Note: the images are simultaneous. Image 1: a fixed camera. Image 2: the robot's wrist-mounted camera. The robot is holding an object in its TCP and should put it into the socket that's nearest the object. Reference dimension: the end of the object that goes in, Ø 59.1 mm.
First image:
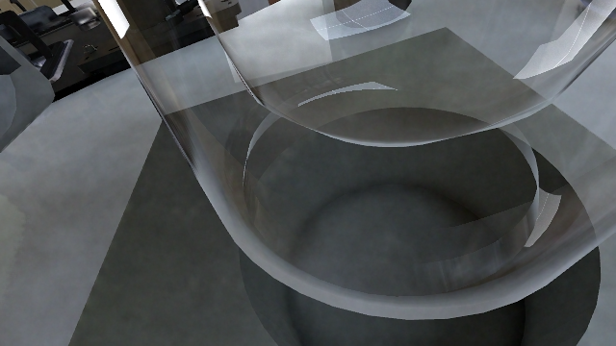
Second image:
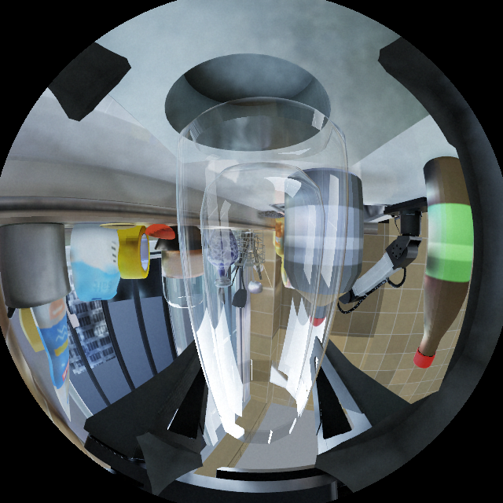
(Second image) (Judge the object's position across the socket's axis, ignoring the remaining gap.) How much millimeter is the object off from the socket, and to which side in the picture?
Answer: 5.3 mm to the right
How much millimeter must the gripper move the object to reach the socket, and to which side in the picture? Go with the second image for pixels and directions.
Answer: 5.3 mm to the left
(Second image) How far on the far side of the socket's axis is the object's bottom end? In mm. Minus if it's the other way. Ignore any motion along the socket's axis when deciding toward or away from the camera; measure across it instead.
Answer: 0.3
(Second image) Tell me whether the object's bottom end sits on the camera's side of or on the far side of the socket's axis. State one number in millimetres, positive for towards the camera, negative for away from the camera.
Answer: -0.3
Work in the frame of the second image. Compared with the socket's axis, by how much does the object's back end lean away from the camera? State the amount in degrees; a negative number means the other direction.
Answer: 8.6
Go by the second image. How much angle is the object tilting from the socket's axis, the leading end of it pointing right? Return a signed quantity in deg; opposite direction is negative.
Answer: -1.1
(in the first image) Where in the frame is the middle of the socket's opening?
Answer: x=385, y=203
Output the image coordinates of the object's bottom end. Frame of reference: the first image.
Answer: x=376, y=157
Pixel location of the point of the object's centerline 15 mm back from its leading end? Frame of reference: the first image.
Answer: x=383, y=85
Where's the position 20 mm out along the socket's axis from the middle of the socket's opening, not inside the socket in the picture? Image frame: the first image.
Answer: x=379, y=126
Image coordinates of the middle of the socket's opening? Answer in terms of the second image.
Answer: x=247, y=117
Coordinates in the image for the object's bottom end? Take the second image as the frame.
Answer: x=261, y=134
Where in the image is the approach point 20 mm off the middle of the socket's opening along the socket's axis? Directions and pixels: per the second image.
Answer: x=246, y=162
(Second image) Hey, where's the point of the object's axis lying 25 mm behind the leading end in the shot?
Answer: x=262, y=199
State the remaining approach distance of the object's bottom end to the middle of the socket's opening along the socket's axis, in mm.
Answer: 8.0 mm
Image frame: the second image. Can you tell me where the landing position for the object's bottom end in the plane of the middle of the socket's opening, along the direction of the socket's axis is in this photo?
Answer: x=261, y=118
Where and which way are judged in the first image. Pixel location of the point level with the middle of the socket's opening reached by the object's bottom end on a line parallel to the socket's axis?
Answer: x=378, y=183
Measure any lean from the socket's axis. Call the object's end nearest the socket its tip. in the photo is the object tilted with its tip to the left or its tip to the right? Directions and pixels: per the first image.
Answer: left
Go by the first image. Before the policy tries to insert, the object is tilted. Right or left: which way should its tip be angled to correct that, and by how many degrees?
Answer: Right, 8.2 degrees
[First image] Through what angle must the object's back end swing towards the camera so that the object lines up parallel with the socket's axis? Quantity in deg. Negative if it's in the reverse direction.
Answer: 3.0
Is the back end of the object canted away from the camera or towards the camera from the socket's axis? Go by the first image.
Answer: Away
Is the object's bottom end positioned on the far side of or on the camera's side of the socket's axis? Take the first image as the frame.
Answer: Far side
